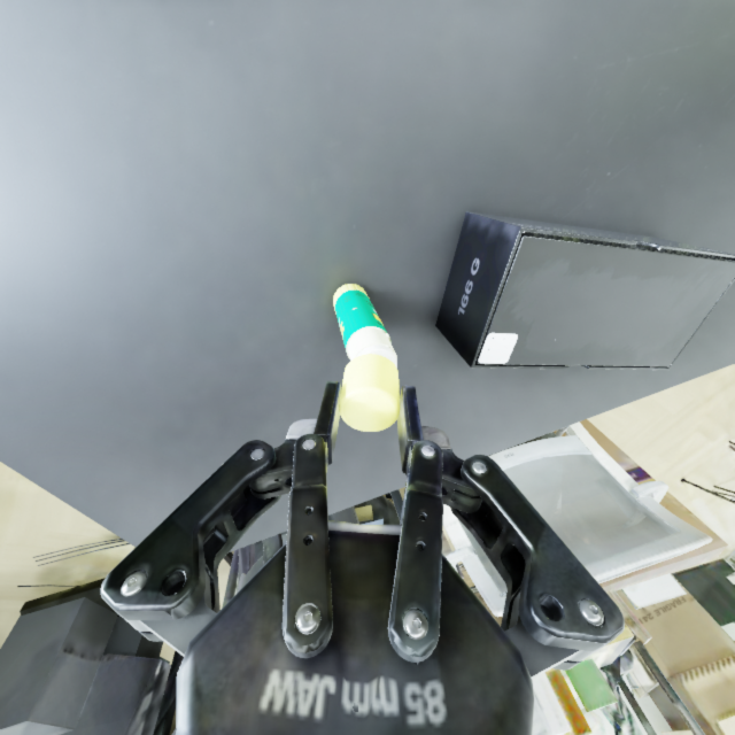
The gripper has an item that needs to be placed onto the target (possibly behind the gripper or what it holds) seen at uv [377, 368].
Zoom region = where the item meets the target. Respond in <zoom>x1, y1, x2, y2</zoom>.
<zoom>300, 310, 420, 430</zoom>
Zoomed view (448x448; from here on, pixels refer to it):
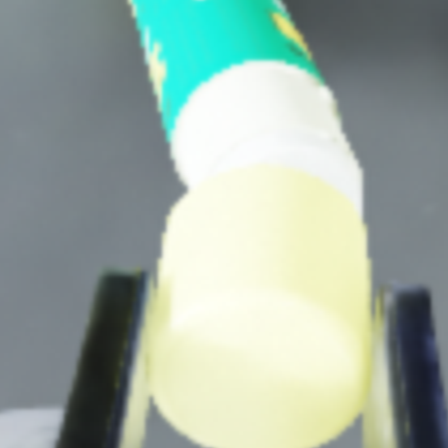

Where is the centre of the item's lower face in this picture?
[265, 247]

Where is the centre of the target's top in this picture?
[287, 217]

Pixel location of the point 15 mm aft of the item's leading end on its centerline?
[262, 312]

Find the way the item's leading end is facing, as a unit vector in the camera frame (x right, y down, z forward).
[0.04, -0.60, 0.80]

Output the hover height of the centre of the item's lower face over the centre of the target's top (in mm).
5.2

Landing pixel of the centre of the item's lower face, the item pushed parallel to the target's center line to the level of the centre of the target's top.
[259, 228]

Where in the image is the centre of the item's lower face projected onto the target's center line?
[295, 235]

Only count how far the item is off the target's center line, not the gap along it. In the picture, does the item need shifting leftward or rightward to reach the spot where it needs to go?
It needs shifting rightward.

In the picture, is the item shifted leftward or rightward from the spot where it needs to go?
It's shifted leftward.

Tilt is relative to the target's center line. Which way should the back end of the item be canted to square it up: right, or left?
It should be canted right.
